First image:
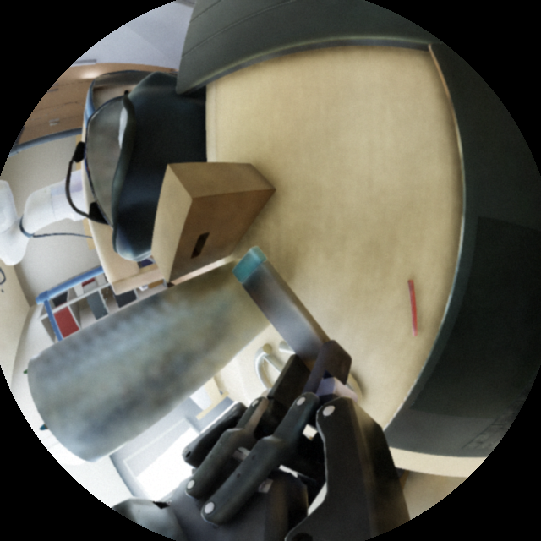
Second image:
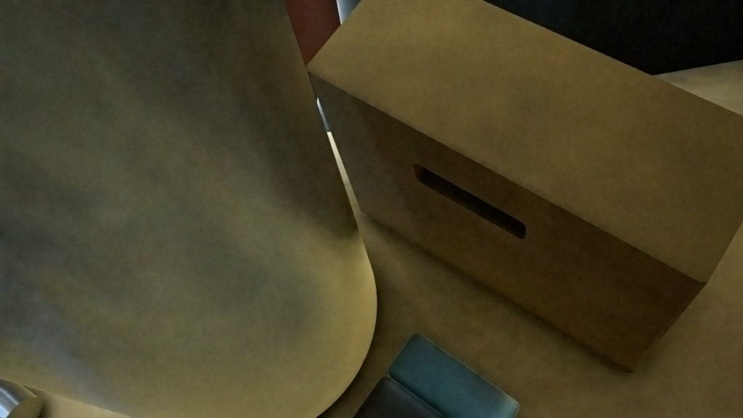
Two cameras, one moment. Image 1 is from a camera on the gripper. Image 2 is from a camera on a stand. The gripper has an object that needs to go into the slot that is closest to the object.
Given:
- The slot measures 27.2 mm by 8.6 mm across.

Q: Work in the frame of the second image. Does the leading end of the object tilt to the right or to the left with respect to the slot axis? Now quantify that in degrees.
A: right, 1°
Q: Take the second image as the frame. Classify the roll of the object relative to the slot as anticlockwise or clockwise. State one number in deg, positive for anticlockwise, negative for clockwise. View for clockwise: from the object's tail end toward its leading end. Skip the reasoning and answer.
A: -6
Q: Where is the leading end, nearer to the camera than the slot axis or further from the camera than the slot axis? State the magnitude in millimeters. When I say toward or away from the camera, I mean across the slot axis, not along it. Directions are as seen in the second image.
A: further, 6.5 mm
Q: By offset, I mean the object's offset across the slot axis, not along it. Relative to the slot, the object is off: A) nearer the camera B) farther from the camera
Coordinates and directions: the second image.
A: B
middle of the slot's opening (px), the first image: (199, 246)
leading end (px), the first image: (243, 258)
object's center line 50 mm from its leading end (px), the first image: (293, 323)
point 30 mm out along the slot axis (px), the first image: (223, 280)
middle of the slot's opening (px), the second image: (468, 201)
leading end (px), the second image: (466, 368)
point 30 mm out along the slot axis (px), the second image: (385, 317)
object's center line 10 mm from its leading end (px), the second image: (438, 409)
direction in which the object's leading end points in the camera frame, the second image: [0.59, -0.77, 0.25]
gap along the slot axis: 27.8 mm
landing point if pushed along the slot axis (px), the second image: (537, 259)
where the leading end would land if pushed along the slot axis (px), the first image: (218, 226)
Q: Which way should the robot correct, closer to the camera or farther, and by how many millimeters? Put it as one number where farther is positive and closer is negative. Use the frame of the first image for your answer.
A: +7.2 mm
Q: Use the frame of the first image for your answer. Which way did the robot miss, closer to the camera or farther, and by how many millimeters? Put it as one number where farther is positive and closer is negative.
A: -7.2 mm
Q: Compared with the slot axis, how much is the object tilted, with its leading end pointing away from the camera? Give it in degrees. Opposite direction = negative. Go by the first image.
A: -1
